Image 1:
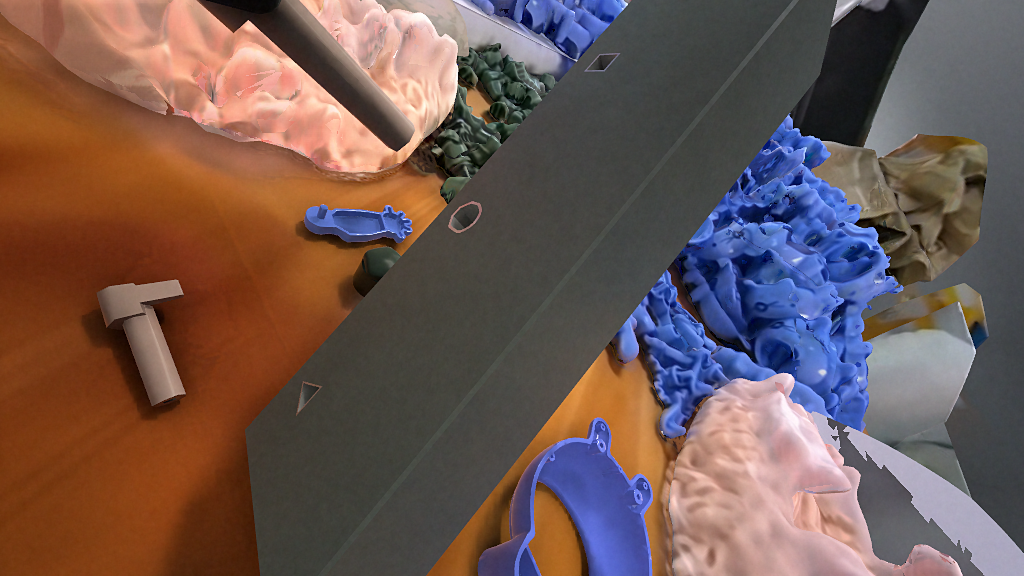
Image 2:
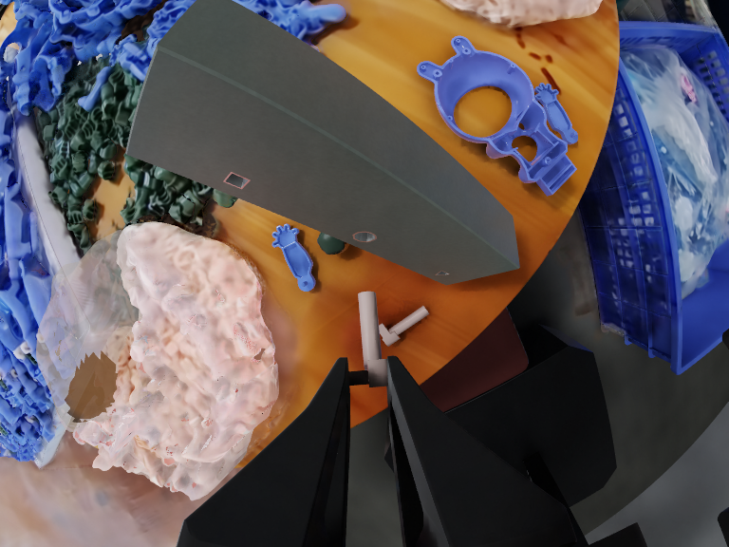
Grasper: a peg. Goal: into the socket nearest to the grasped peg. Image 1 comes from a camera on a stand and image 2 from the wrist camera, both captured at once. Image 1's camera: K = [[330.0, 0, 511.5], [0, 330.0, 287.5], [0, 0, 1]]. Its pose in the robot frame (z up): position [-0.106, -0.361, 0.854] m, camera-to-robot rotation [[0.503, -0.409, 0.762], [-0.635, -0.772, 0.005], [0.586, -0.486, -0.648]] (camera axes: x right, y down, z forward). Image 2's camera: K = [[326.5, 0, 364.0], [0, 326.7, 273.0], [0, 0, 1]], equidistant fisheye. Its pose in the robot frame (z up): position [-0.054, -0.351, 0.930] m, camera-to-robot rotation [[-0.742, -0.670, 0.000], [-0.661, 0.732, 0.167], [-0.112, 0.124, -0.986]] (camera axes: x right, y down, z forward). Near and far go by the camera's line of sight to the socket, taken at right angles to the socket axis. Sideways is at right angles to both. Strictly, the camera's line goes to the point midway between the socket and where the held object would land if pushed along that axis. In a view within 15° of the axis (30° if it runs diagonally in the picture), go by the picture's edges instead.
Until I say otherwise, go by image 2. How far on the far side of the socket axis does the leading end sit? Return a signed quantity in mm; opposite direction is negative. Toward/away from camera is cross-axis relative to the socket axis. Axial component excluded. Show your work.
Image 2: leading end at [366, 293], socket at [364, 237]
Image 1: leading end at [401, 137], socket at [464, 216]
Let g be the gap along the axis, d the offset away from image 2's camera, and s the offset to the right in image 2
s ≈ 1.9 mm
In image 2 it looks 19.8 mm out along the axis: 0.9 g + 0.43 d = 19.8
In image 1 it looks 0.8 mm across the axis (right is positive): -0.81 d - 0.58 s = 0.8
Solving: g = 23.1 mm, d = -2.3 mm
Final answer: -2.3

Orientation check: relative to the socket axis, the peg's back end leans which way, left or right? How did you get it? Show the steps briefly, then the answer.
Leading end at [366, 293]
30 mm back along its center line: [373, 379]
If it were straight, that would be at [362, 379]
The difference has a component of 11.5 px right
At about 2.99 px/mm, that's 11.5 / 2.99 = 3.8 mm
Its back end leans asin(3.8 / 30) = 7° that way, so its leading end points left
Final answer: right

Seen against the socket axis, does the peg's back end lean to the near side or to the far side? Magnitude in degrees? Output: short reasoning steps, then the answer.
If it were straight, the peg would be seen about 74° from end-on
It's seen about 75° from end-on
Its back end leans 75 - 74 = 1° to the far side, so its leading end points to the near side
Final answer: 1 degree to the far side
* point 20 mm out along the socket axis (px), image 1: [406, 149]
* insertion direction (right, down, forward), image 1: [0.46, 0.49, 0.74]
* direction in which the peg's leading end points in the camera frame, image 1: [0.47, 0.37, 0.80]
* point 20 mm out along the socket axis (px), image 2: [361, 286]
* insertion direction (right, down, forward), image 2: [0.05, -0.94, 0.33]
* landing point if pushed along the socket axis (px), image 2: [369, 234]
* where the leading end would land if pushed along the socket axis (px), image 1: [472, 219]

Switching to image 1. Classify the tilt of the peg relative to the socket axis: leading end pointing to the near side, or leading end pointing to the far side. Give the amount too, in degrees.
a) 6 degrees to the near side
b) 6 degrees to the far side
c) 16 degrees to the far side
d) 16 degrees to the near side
b
